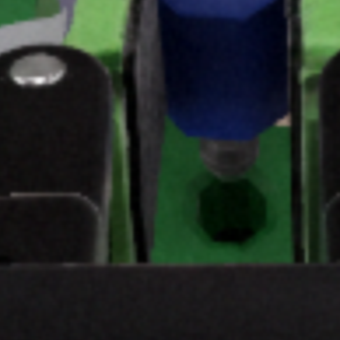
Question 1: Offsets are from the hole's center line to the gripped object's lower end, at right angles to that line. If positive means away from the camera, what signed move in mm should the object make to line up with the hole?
+3 mm
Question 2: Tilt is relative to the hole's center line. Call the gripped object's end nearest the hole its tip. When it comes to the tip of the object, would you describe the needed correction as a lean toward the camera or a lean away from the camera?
Away
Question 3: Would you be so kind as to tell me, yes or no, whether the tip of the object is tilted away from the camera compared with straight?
No
